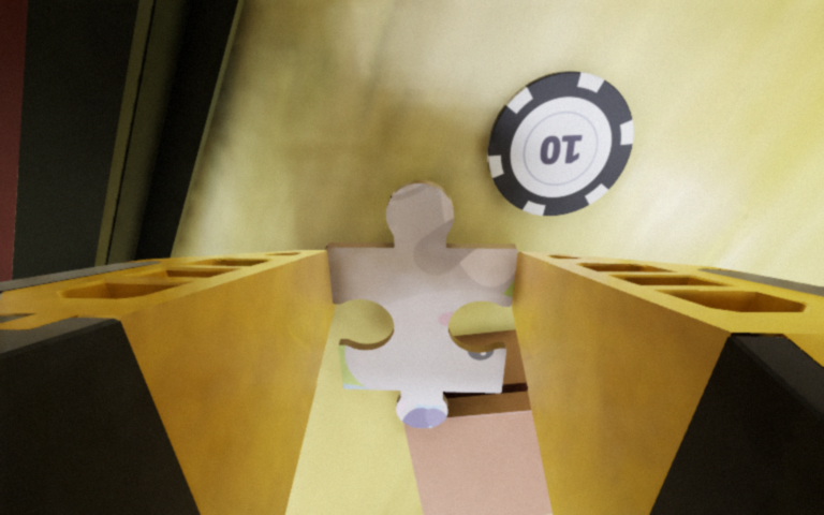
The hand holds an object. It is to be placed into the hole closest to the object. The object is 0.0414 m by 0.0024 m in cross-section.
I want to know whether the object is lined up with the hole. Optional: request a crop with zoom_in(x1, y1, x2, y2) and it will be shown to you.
zoom_in(200, 35, 680, 515)
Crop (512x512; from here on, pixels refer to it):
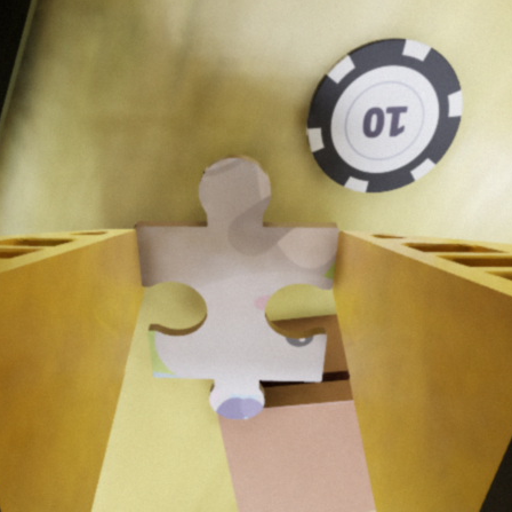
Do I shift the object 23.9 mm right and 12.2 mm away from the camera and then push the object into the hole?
No. Tilt the object's tail end 7° left, pivoting on its leading end. Twist it 2° counterclockwise, as seen from its tail end. Then make that move, and push it straight in.
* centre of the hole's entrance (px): (320, 377)
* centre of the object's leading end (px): (237, 415)
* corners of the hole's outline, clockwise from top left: (246, 379), (394, 366), (398, 375), (247, 389)
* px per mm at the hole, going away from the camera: 2.7
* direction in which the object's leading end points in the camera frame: [0.02, 0.88, 0.47]
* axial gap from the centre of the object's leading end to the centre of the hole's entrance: 1.8 mm
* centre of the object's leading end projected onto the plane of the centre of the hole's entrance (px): (238, 420)
